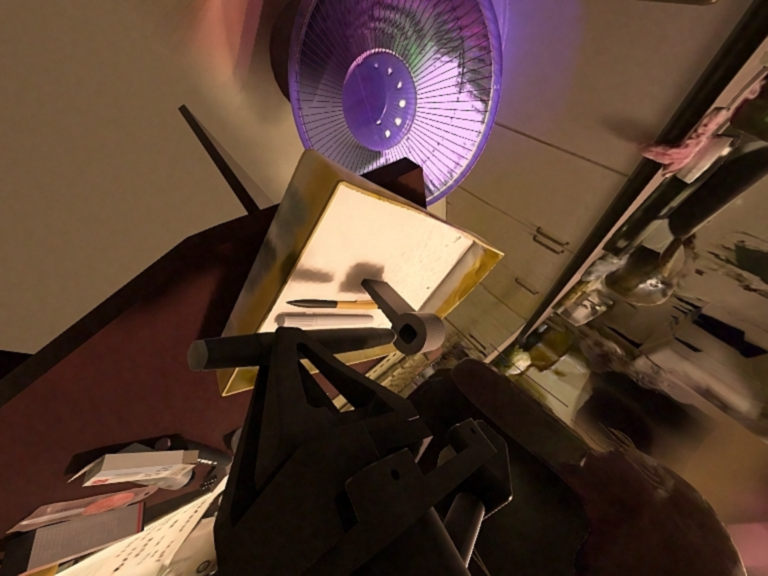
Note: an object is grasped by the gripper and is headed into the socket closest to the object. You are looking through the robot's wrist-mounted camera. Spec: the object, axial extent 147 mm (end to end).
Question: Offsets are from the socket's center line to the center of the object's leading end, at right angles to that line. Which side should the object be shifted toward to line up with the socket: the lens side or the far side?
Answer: the lens side
